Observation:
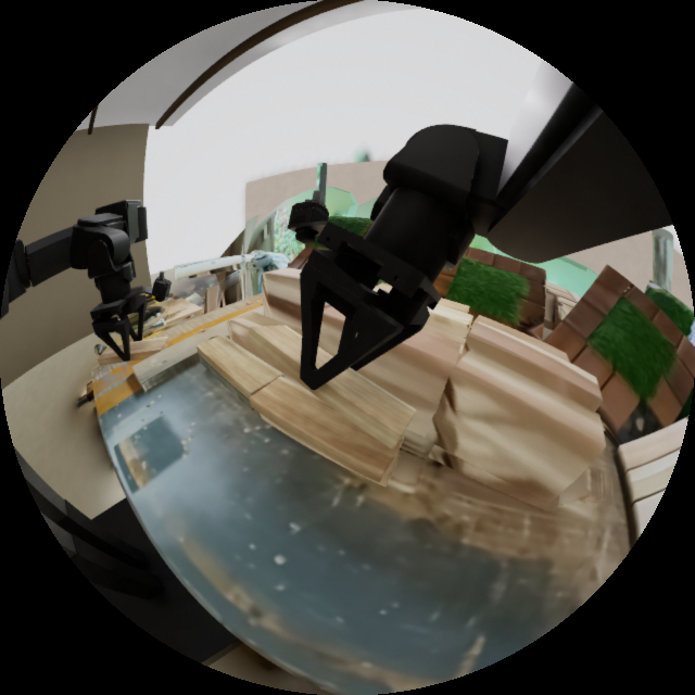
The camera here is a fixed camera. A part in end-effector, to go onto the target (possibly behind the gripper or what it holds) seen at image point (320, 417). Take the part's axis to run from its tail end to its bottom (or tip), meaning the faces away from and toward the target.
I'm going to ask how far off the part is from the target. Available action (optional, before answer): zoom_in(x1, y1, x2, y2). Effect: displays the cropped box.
zoom_in(200, 220, 530, 550)
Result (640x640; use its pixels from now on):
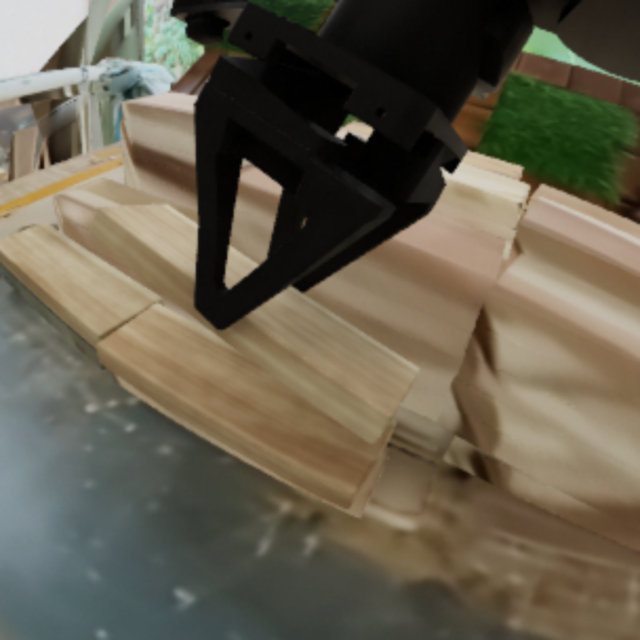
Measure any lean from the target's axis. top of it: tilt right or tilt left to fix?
left
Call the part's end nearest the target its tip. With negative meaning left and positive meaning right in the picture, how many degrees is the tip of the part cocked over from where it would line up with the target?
-20.6°
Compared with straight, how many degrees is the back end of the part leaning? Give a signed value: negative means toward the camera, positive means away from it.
+9.1°
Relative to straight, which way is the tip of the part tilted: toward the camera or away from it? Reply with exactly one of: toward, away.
toward
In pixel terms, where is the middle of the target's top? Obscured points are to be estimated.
(234, 383)
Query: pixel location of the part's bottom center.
(239, 314)
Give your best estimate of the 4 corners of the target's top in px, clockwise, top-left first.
(93, 344), (156, 301), (399, 417), (354, 496)
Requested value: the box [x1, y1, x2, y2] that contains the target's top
[93, 301, 399, 496]
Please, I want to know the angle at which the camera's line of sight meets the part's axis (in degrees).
62.8°
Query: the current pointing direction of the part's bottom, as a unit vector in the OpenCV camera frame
[-0.40, 0.87, 0.30]
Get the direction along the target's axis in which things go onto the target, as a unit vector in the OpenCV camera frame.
[-0.07, 0.86, 0.50]
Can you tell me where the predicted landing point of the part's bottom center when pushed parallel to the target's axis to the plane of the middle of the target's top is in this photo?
(239, 383)
